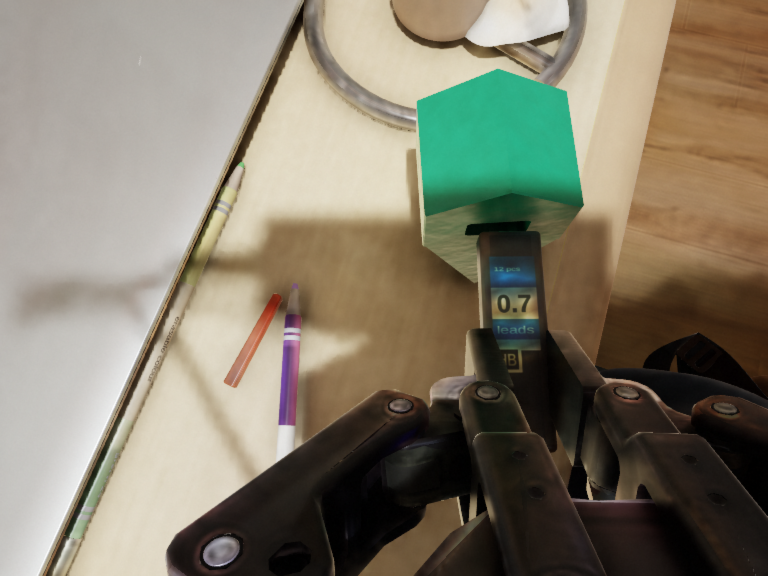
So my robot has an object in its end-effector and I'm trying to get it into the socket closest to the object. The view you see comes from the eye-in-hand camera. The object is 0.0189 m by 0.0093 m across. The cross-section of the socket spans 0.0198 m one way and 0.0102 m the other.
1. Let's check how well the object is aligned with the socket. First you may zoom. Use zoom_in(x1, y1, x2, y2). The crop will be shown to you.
zoom_in(330, 180, 570, 420)
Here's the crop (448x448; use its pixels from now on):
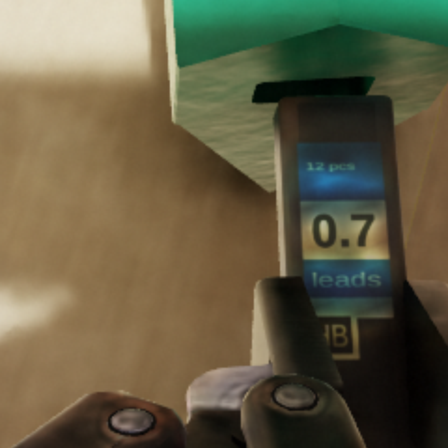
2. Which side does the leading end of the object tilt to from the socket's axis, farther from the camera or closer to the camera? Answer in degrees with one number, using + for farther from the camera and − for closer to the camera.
+1
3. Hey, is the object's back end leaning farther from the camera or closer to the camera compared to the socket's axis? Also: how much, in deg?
1° closer
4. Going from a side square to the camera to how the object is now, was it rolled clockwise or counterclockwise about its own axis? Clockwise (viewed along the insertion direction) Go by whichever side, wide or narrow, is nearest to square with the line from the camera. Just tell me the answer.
Clockwise
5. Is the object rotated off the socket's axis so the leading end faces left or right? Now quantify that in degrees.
2° right
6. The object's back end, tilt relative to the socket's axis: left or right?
Left
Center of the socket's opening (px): x=312, y=90
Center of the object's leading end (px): x=331, y=103
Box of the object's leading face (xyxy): [271, 92, 394, 113]
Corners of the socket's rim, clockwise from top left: x=256, y=82, x=377, y=75, x=364, y=97, x=250, y=104
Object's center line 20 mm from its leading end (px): x=338, y=218
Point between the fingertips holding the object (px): x=346, y=330
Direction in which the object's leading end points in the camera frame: [0.00, -0.96, 0.27]
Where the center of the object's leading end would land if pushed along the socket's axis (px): x=329, y=89
